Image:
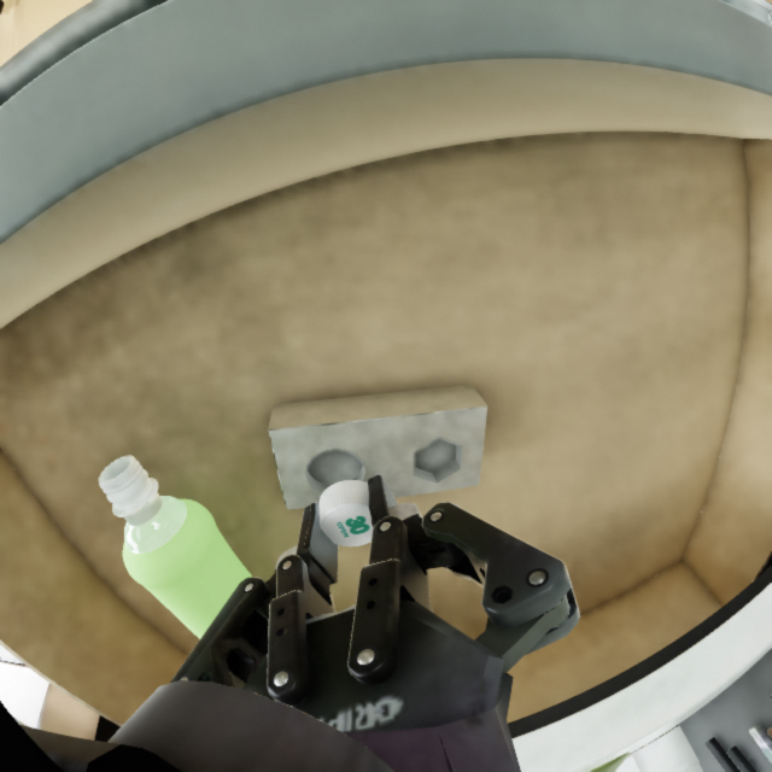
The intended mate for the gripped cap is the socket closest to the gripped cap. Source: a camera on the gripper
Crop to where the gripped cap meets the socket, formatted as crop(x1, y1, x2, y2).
crop(290, 400, 460, 570)
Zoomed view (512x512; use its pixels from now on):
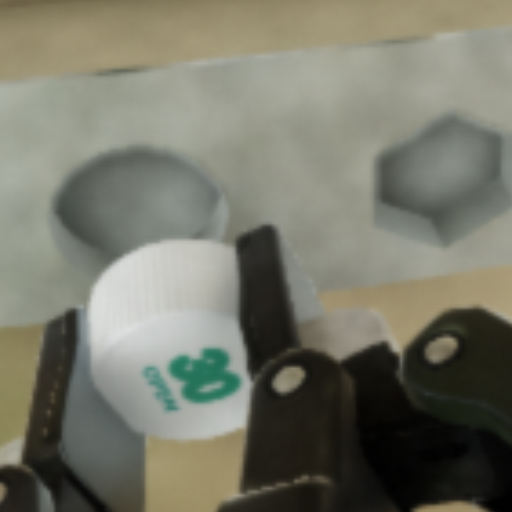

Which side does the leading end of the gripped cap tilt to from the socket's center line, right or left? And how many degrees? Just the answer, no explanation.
0 degrees

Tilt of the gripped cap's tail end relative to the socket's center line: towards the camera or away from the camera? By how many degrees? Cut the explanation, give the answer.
away, 2 degrees

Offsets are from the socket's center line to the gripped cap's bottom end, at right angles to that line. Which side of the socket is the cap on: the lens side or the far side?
the far side
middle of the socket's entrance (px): (138, 220)
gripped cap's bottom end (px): (183, 308)
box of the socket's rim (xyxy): [48, 146, 226, 287]
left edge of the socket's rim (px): (48, 227)
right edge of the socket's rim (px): (227, 212)
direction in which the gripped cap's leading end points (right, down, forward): [-0.15, -0.45, 0.88]
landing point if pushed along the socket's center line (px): (172, 224)
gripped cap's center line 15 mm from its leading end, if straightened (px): (191, 374)
